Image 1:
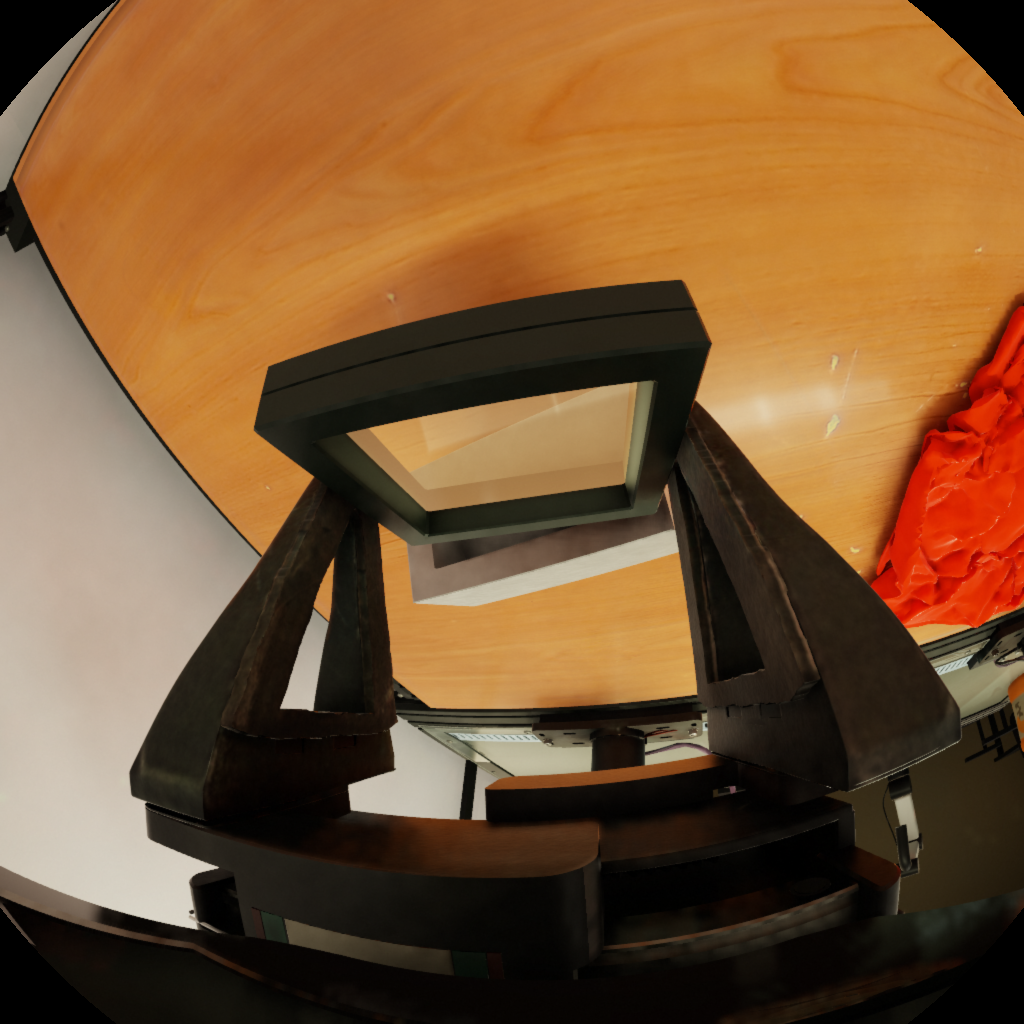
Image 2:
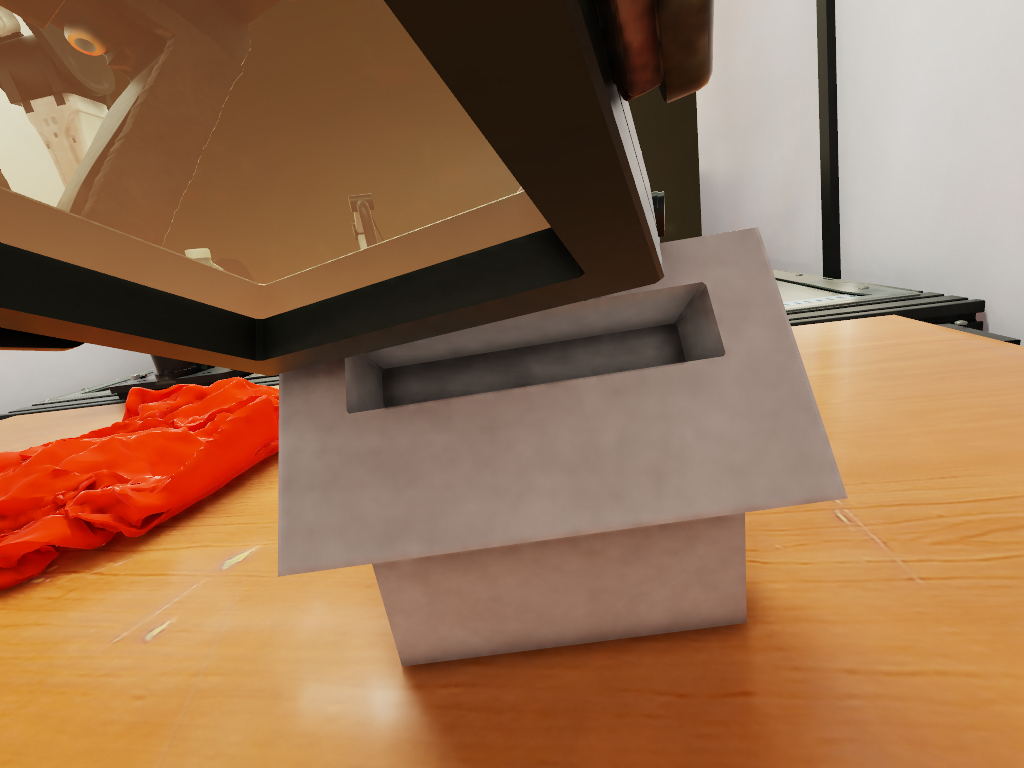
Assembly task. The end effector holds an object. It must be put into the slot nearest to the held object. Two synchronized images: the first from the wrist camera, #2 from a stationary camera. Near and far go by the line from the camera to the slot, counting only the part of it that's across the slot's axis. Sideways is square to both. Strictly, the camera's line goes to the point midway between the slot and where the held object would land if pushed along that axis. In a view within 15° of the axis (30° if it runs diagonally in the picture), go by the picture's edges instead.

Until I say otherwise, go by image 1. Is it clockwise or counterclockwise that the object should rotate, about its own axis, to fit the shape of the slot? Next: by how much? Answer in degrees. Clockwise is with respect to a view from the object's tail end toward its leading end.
4.1° counterclockwise

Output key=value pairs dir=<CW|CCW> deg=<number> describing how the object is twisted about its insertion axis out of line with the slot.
dir=CW deg=4.1

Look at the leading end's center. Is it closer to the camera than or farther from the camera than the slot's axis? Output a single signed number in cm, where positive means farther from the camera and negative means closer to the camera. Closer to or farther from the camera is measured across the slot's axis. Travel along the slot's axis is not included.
-1.4

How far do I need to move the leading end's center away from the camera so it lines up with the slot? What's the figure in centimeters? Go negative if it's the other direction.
1.4

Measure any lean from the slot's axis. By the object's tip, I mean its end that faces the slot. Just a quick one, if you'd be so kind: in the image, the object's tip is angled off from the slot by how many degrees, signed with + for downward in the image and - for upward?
+14.0°

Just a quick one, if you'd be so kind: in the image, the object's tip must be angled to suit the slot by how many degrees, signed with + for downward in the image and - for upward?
-14.0°

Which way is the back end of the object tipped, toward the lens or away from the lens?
Toward the lens

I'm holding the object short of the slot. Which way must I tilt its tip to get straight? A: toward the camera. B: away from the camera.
A

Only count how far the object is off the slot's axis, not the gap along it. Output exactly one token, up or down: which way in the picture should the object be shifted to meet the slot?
down

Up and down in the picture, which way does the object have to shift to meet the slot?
Down
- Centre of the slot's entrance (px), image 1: (514, 521)
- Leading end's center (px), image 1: (528, 508)
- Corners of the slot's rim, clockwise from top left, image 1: (430, 530), (609, 464), (621, 510), (434, 569)
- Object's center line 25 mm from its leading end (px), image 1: (512, 471)
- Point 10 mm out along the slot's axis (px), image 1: (498, 515)
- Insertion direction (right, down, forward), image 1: [0.51, 0.20, 0.84]
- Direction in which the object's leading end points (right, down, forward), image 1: [0.18, 0.33, 0.93]
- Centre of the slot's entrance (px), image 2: (527, 347)
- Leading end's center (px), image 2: (425, 297)
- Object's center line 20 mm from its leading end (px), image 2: (321, 241)
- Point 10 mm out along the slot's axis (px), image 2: (524, 327)
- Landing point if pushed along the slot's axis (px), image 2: (450, 339)
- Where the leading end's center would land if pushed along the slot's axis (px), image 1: (555, 520)

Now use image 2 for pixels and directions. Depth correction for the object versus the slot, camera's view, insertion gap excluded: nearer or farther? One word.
nearer

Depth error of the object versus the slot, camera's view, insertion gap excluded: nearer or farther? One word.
farther
